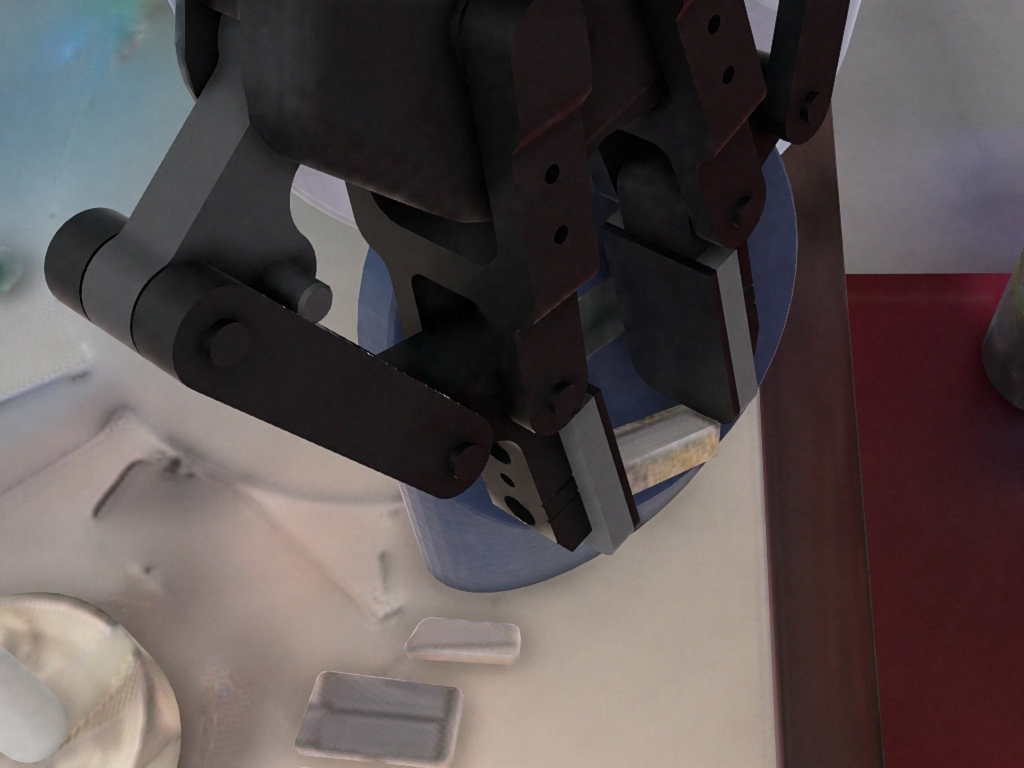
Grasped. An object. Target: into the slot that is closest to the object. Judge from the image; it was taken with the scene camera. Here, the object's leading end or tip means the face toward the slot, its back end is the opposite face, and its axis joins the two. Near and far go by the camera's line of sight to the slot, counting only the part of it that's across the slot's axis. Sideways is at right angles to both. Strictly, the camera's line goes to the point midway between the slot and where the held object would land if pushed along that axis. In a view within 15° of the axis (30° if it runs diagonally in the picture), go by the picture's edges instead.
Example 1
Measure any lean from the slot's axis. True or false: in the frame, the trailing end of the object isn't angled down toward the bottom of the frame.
True
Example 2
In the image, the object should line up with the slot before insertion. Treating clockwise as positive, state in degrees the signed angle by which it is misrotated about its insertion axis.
+26°
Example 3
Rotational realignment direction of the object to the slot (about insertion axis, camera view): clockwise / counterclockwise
counterclockwise
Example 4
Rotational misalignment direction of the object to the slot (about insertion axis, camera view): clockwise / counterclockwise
clockwise
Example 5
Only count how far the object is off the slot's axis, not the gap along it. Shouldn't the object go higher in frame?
Yes
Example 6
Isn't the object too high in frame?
No
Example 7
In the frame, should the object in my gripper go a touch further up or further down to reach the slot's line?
up
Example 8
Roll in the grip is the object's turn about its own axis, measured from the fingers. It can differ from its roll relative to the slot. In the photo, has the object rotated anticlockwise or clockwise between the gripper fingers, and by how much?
It has rotated 27° clockwise between the fingers.
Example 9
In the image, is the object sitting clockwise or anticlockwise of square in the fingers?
clockwise
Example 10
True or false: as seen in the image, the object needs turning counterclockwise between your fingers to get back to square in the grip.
True
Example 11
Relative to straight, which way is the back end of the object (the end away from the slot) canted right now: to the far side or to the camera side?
Far side
